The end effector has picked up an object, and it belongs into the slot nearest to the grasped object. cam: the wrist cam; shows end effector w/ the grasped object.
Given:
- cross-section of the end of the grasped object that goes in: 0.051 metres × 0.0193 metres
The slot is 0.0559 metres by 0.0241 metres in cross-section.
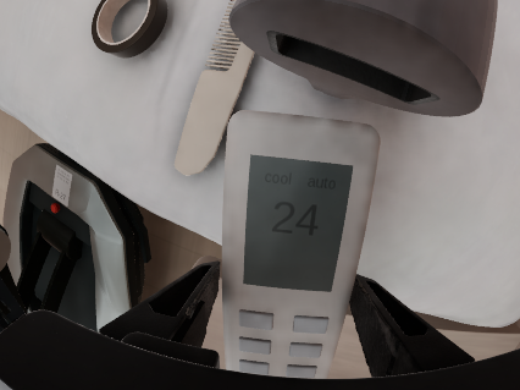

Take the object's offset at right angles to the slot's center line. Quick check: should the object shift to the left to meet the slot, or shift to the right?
It should shift to the right.
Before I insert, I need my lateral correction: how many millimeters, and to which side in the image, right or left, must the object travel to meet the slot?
9.7 mm, right
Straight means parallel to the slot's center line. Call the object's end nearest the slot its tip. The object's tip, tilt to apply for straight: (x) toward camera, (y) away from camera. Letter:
y
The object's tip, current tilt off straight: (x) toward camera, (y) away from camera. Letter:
x
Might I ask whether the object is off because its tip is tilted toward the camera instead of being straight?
Yes
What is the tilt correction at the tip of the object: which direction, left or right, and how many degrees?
Right, 12°
